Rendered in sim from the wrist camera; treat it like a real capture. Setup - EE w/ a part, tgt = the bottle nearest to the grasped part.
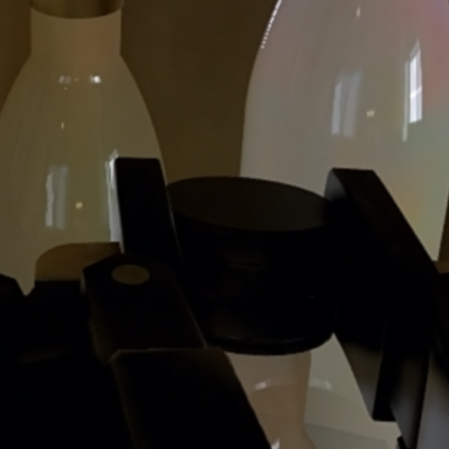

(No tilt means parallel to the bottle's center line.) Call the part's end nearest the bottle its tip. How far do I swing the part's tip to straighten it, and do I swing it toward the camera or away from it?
14°, away from the camera
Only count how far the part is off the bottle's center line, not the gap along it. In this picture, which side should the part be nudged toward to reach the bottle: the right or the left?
It should be nudged toward the left.
